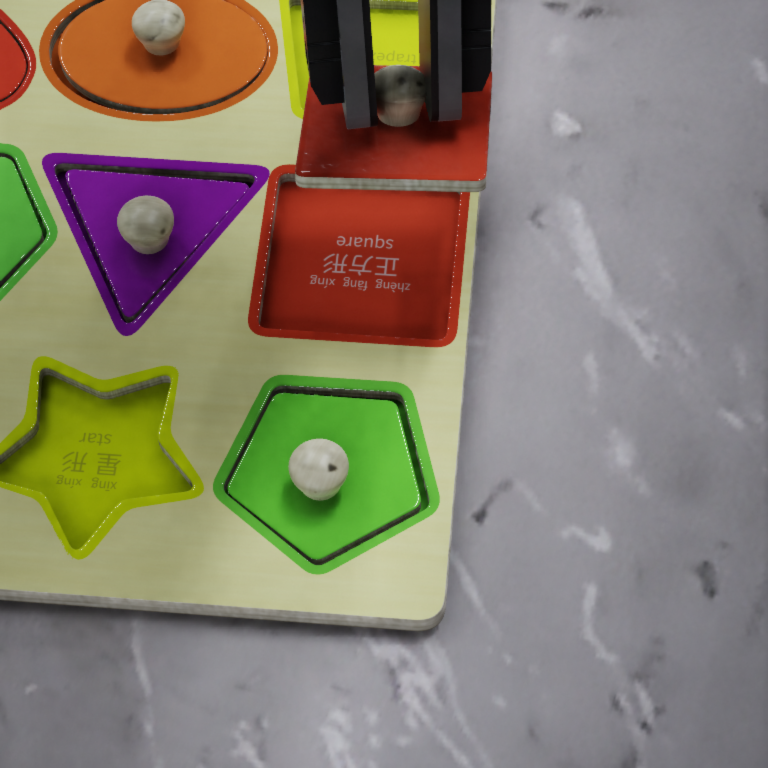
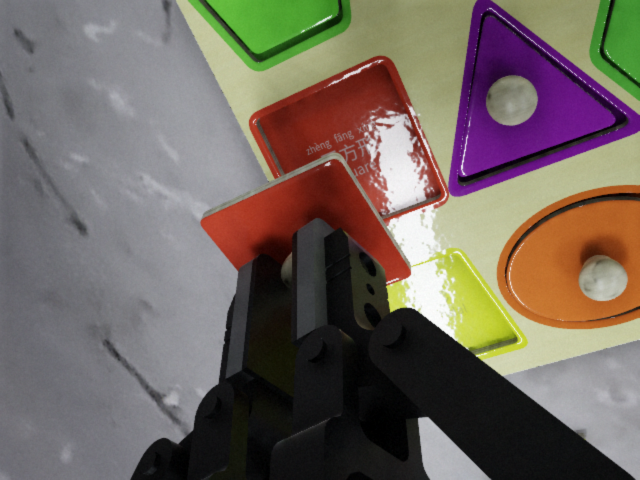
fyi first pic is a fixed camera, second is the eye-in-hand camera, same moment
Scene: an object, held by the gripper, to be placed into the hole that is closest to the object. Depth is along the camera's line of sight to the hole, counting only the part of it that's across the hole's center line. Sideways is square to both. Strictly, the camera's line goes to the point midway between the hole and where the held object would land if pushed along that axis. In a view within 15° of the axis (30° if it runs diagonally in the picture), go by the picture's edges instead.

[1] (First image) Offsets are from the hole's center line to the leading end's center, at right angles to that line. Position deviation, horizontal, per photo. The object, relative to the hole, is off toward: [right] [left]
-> Right

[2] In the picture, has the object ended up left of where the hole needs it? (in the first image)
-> No

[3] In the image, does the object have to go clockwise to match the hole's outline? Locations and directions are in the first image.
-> Yes.

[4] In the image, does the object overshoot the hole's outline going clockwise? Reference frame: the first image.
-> No.

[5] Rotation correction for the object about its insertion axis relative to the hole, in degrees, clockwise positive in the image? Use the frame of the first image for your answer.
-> +2

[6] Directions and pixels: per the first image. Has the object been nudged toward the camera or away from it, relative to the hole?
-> Away from it

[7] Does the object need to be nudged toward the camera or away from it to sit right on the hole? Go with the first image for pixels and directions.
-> Toward it

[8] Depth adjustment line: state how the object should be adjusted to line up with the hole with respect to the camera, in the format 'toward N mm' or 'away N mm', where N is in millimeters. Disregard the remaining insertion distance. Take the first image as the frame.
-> toward 7.7 mm

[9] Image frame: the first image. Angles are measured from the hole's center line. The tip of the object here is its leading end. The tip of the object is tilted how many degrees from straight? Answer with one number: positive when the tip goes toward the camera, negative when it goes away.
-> +16°

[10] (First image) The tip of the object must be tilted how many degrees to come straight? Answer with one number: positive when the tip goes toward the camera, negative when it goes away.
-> -16°

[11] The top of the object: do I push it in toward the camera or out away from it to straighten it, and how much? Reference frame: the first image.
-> In toward the camera, 16 degrees
